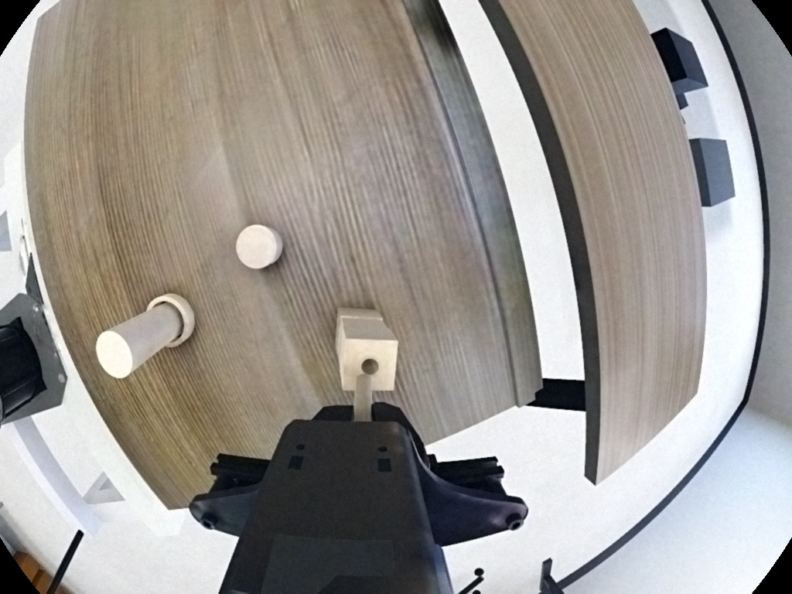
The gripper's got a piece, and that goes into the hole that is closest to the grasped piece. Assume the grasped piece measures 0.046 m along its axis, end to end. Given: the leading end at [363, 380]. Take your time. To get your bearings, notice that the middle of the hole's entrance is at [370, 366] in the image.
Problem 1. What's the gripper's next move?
Swing the piece's rear end 9 degrees right and 2 degrees closer to the camera, pivoting on its leading end. Move the piece 5.7 mm right and 5.1 mm closer to the camera. Then guide it straight in.
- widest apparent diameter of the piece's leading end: 16 px
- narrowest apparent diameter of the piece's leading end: 14 px
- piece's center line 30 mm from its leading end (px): [363, 412]
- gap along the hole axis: 2.8 mm
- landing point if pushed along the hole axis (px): [363, 378]
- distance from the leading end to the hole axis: 7.7 mm
